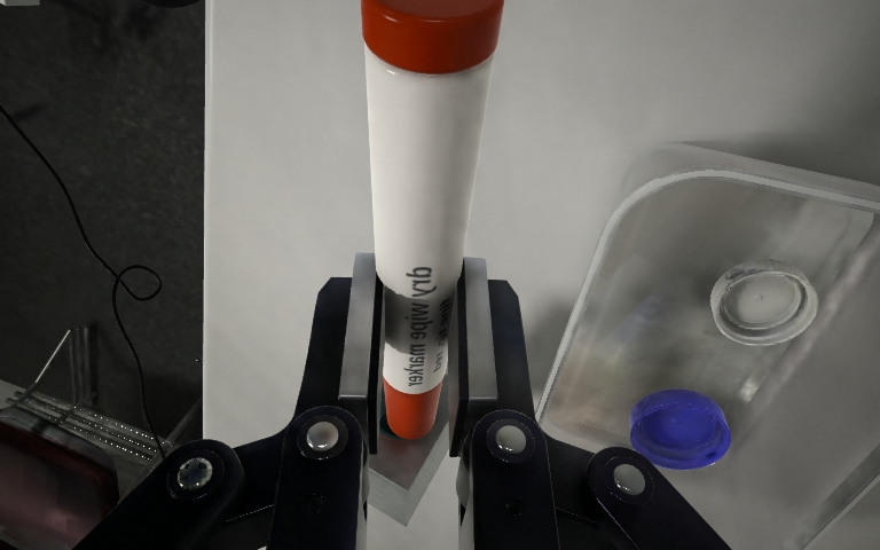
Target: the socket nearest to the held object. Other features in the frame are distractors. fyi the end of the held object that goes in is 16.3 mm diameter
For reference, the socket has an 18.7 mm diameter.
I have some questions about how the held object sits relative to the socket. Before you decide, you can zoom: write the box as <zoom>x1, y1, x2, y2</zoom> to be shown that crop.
<zoom>280, 300, 490, 510</zoom>
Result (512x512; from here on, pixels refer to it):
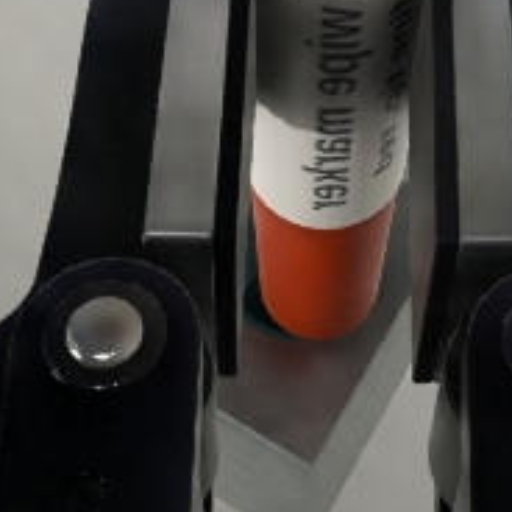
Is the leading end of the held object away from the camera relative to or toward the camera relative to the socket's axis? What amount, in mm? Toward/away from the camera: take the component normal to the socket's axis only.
Toward, 3.3 mm
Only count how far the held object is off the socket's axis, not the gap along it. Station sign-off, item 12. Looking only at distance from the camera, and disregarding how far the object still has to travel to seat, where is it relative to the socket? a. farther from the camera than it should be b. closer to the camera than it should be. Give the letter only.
b
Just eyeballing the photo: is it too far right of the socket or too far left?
It's too far right.
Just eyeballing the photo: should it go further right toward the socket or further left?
It should go further left.
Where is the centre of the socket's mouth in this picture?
(299, 264)
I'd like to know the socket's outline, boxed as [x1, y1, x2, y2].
[229, 201, 368, 332]
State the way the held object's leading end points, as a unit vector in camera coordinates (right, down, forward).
[-0.06, 0.61, 0.79]
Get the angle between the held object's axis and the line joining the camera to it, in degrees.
23 deg
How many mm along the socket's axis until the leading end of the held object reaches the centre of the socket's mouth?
1.6 mm
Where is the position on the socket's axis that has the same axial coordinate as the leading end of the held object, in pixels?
(299, 260)
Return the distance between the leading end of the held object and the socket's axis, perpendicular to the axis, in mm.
4.4 mm
